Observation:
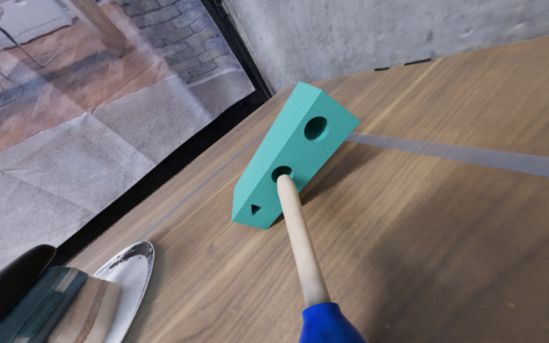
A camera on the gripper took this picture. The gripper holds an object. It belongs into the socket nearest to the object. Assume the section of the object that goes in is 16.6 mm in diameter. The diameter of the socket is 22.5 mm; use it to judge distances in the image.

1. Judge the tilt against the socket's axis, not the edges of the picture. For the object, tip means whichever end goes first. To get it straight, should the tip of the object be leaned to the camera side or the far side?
Lean it 2° to the camera side.
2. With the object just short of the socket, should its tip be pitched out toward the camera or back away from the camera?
Out toward the camera
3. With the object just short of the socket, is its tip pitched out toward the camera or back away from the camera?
Back away from the camera
